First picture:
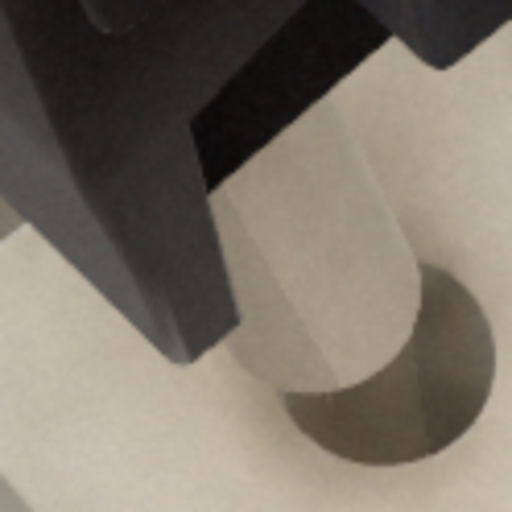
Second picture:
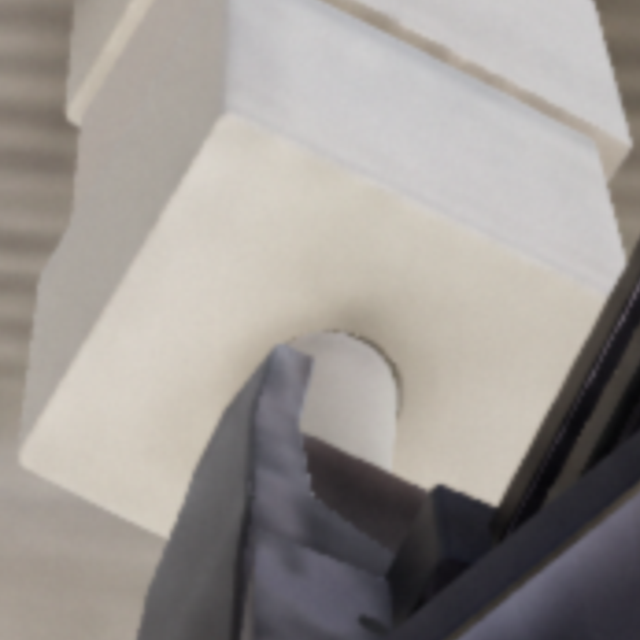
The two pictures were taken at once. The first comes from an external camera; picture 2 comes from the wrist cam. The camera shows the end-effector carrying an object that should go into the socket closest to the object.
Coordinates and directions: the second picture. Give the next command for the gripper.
Swing the object's rear end 4° right and 6° away from the camera, pivoting on its leading end. Shift the object 2.5 mm away from the camera. Then guide it straight in.
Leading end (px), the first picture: (319, 299)
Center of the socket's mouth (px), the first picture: (385, 358)
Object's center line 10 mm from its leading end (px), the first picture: (264, 203)
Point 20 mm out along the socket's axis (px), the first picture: (347, 150)
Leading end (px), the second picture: (328, 393)
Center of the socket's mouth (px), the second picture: (329, 397)
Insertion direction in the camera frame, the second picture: [0.01, -0.38, 0.93]
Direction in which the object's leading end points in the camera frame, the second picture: [0.09, -0.28, 0.96]
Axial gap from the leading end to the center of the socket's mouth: 4.3 mm
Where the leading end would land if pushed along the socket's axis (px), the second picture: (326, 362)
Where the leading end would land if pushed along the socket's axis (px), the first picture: (328, 341)

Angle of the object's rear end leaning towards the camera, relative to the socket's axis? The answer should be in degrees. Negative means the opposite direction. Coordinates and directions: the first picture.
1

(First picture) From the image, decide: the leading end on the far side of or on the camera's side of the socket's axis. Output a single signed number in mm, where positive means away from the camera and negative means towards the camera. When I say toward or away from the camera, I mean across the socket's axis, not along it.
1.2

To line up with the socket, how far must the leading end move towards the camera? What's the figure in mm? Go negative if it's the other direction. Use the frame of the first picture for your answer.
1.2
